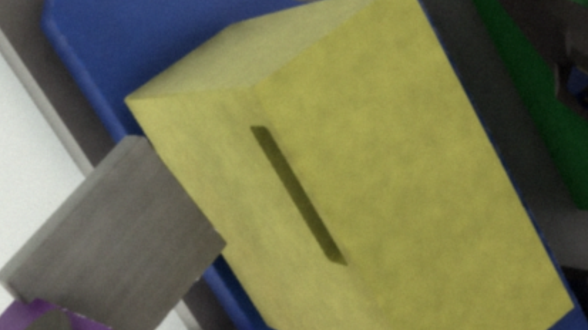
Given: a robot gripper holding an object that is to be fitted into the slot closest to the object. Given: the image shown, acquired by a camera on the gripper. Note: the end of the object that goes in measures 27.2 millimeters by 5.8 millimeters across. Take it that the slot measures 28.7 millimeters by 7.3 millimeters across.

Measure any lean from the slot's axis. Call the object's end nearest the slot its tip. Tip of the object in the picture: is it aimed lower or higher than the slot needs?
higher

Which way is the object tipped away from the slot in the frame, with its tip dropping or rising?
rising

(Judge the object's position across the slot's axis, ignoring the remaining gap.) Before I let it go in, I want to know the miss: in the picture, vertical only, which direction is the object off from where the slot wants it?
Up

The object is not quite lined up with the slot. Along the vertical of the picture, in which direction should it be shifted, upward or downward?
Downward

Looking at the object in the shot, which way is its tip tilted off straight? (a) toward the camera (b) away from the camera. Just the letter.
b

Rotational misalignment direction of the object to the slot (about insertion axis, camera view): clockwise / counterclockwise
clockwise

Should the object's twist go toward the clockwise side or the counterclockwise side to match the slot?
counterclockwise

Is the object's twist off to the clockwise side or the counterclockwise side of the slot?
clockwise

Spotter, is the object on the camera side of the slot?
No
